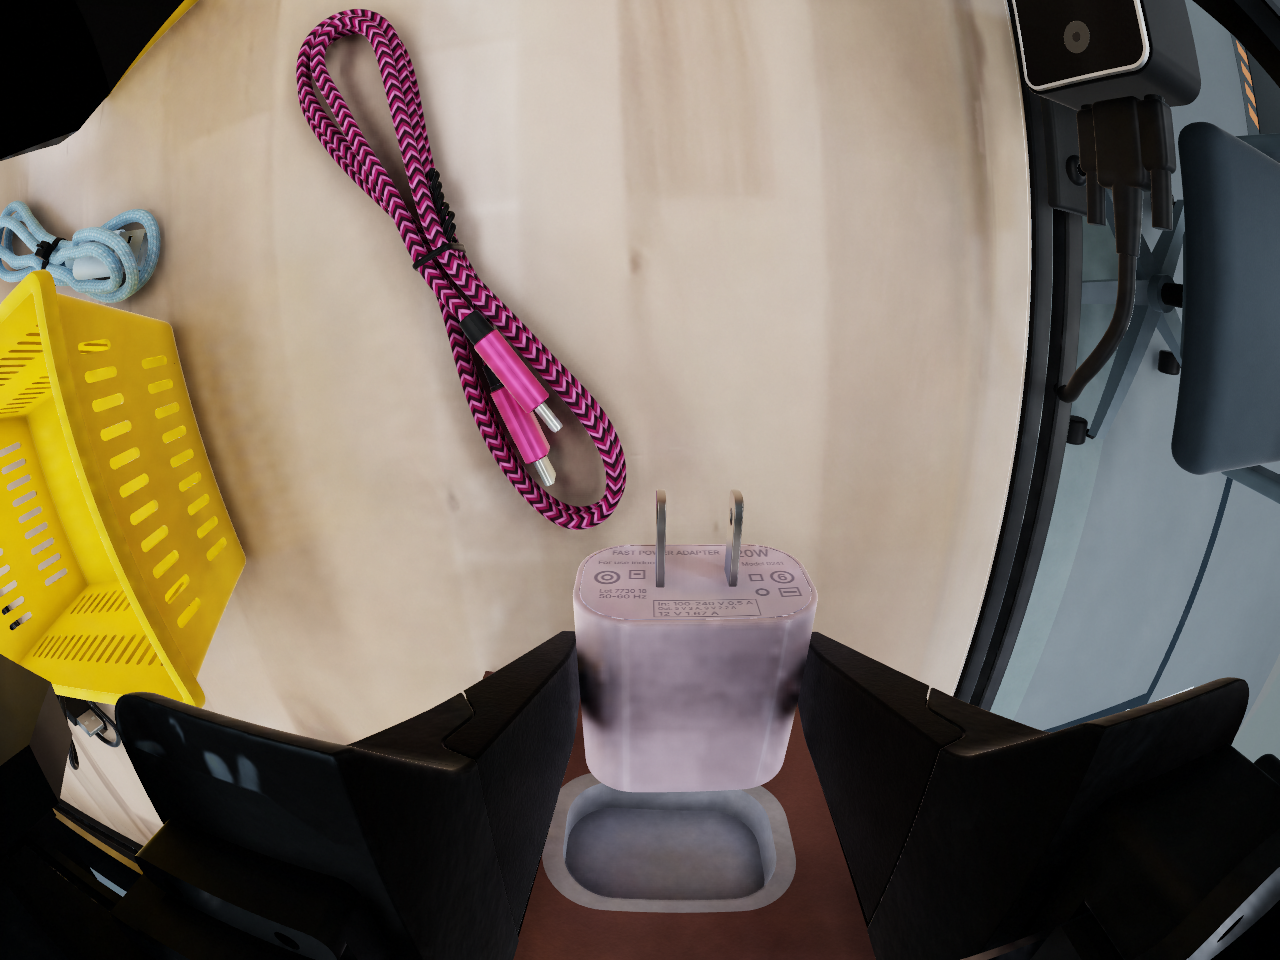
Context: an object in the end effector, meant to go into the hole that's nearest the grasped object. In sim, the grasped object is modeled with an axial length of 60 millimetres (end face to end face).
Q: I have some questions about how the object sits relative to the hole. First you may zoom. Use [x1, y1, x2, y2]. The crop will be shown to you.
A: [410, 370, 1000, 960]
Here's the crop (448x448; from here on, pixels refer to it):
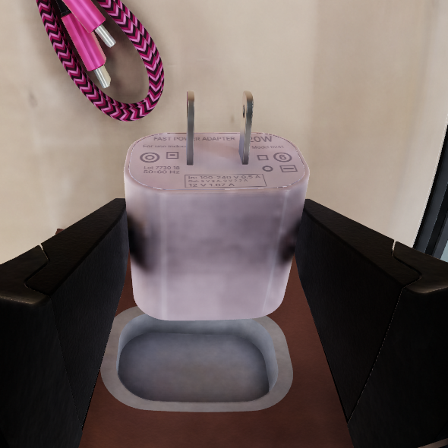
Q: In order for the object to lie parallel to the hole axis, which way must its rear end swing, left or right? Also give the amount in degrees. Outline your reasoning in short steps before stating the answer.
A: Leading end at [208, 284]
50 mm back along its center line: [218, 131]
If it were straight, that would be at [235, 132]
The difference has a component of 17.4 px left
At about 4.38 px/mm, that's 17.4 / 4.38 = 4.0 mm
Its rear end leans asin(4.0 / 50) = 5° that way, so its leading end points right
Answer: right, 5 degrees
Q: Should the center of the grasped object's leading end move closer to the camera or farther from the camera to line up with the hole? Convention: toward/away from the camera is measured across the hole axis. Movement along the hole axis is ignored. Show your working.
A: Leading end at [208, 284], hole at [198, 355]
Gap along the axis ≈ 20.7 mm
Pushed straight in, it lands at [200, 325]
Its miss has a component of 29.8 px farther from the camera
Scale that way ≈ 2.48 px/mm
Offset = 29.8 / 2.48 = 12.0 mm
Answer: closer
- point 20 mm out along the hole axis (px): [206, 317]
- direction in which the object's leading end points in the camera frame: [0.00, 0.94, 0.34]
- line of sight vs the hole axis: 34 degrees
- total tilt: 5 degrees
